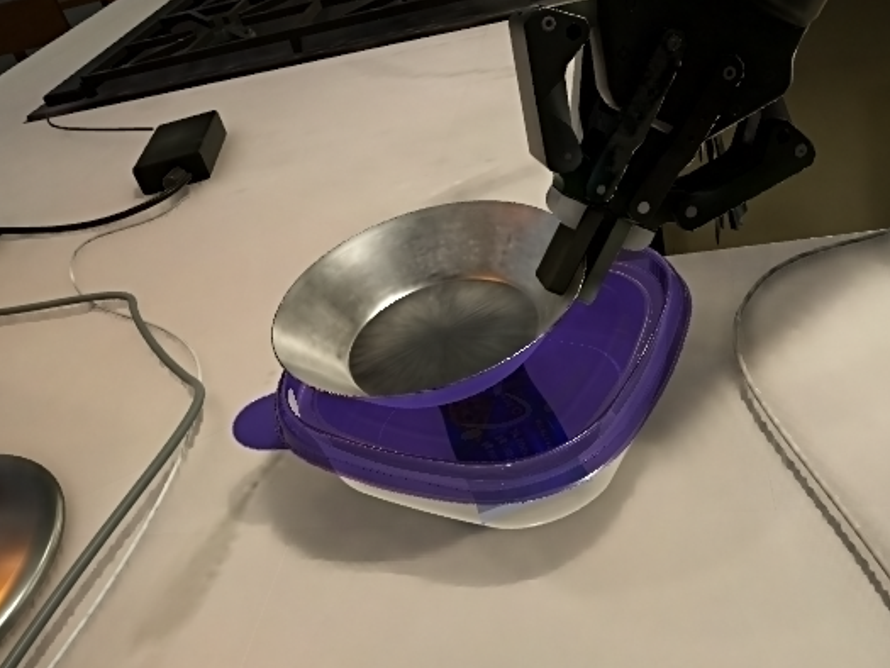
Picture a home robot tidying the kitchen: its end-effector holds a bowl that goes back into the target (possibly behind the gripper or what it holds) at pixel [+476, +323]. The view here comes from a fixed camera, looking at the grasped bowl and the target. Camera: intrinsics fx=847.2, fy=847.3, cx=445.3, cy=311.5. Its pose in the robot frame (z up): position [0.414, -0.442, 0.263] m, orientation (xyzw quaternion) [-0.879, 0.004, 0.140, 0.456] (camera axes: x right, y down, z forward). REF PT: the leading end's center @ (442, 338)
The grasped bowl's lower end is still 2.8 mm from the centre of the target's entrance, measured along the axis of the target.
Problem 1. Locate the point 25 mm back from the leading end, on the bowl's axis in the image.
(426, 292)

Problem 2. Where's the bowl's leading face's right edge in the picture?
(540, 307)

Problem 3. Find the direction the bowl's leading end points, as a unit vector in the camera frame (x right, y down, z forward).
[0.26, 0.78, 0.56]

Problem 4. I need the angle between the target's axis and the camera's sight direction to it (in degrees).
56 degrees

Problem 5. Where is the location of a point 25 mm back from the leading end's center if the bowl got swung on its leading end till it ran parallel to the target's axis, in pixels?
(427, 291)

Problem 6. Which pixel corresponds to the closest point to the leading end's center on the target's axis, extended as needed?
(474, 318)

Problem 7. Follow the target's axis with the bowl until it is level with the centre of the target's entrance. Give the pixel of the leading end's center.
(444, 343)

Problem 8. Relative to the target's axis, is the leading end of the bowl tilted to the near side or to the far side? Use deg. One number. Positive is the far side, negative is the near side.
1

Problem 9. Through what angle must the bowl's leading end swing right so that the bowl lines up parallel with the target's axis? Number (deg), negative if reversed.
-1

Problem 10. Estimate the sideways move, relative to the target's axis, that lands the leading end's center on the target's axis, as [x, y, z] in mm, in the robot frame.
[13.4, 11.6, 0.0]

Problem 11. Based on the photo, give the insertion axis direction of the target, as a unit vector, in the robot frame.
[0.00, 0.00, -1.00]

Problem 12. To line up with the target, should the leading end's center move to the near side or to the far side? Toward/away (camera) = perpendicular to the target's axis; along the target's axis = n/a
far side

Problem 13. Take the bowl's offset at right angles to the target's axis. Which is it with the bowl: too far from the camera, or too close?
Too close to the camera, 7 mm.

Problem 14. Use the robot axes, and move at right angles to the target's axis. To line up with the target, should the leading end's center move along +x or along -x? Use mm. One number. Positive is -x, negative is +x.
-13

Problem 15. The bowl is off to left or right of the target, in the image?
Left

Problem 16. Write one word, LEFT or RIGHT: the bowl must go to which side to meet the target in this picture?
RIGHT

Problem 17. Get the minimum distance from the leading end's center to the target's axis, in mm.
18 mm
